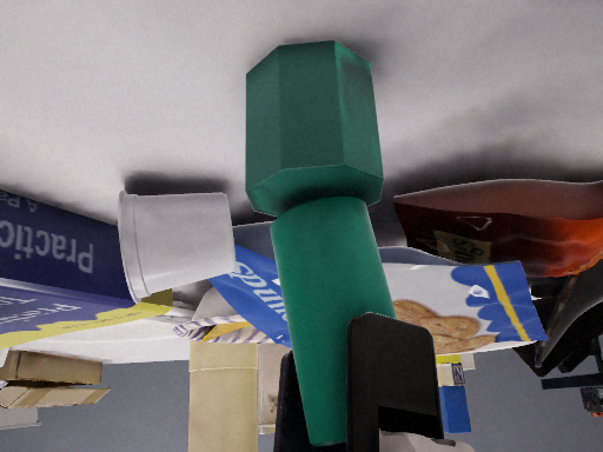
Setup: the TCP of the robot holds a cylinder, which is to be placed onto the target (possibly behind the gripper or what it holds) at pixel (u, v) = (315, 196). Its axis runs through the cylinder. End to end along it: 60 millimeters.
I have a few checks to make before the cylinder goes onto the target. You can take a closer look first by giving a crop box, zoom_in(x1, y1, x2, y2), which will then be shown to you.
zoom_in(210, 110, 460, 360)
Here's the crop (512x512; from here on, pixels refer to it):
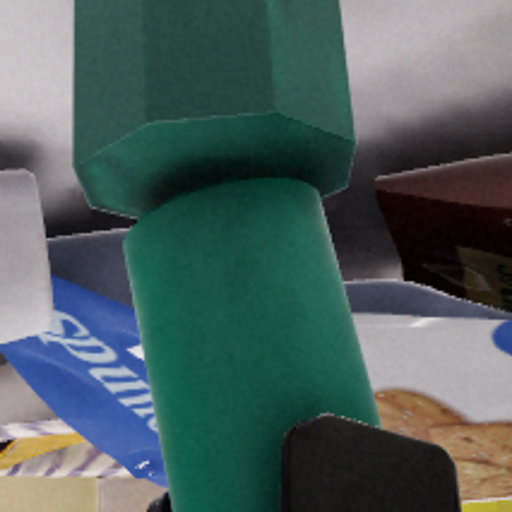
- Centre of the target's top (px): [216, 176]
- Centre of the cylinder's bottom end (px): [220, 219]
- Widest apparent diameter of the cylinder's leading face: 201 px
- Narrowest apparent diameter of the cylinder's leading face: 73 px
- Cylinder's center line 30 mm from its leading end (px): [274, 419]
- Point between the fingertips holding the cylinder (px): [291, 472]
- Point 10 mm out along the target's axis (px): [220, 244]
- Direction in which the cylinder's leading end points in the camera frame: [-0.23, -0.91, 0.34]
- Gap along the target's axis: 3 mm
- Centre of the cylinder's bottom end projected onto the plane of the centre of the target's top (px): [218, 198]

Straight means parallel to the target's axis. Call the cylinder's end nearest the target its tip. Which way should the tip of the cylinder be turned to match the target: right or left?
Right

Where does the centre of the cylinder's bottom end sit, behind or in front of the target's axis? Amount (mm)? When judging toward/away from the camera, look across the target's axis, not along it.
Behind, 8 mm
